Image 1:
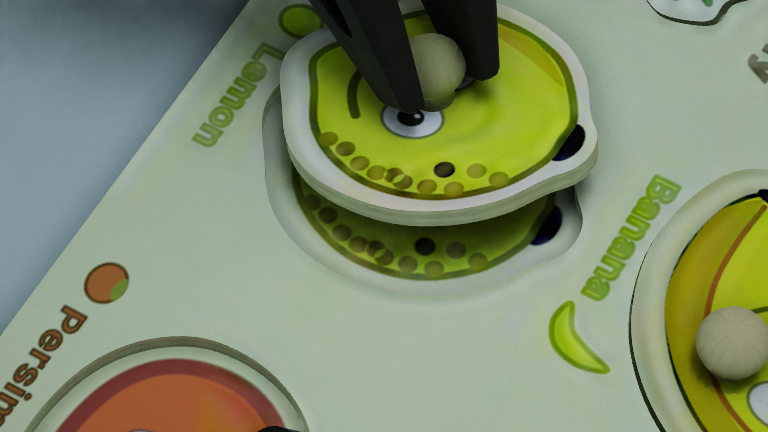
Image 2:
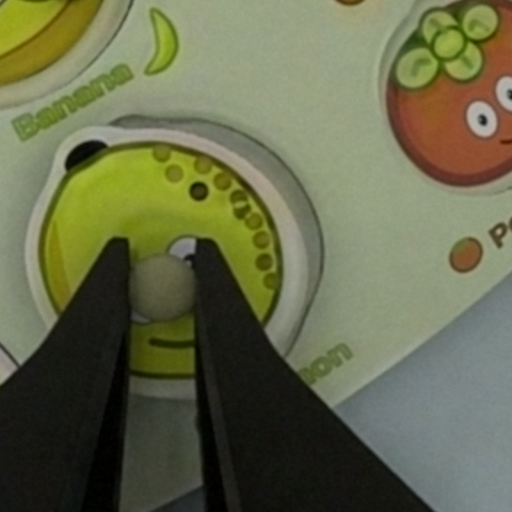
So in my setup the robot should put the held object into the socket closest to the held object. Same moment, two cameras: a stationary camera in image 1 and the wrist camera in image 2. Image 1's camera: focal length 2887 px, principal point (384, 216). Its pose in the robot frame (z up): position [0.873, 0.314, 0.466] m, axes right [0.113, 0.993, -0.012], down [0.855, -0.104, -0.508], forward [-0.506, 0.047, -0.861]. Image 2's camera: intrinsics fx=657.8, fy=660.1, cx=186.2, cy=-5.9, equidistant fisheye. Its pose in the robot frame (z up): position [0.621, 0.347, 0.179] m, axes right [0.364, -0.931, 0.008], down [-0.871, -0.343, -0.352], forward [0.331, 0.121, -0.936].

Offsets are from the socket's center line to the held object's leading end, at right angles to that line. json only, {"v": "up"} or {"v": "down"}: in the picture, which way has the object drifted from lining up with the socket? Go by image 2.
{"v": "down"}
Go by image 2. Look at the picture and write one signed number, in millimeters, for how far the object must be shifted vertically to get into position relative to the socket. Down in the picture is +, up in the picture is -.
-3.2 mm
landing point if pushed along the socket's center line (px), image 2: (166, 265)
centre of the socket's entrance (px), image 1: (419, 165)
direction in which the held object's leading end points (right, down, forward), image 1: [0.12, 0.66, 0.75]
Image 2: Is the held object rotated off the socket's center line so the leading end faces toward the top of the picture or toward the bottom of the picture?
up
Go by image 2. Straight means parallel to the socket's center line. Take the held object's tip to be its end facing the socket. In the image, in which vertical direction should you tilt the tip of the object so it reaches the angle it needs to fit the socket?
Down
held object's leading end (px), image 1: (436, 115)
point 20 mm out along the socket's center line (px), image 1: (419, 101)
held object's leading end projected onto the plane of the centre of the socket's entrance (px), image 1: (436, 139)
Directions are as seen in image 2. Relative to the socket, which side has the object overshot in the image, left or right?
Left
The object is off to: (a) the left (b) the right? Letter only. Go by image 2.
a
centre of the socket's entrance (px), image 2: (191, 248)
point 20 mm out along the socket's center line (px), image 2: (193, 251)
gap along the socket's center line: 0.0078 m
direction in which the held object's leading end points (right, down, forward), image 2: [-0.01, 0.14, 0.99]
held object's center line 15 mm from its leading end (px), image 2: (163, 291)
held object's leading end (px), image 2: (165, 267)
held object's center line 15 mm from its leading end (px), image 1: (427, 52)
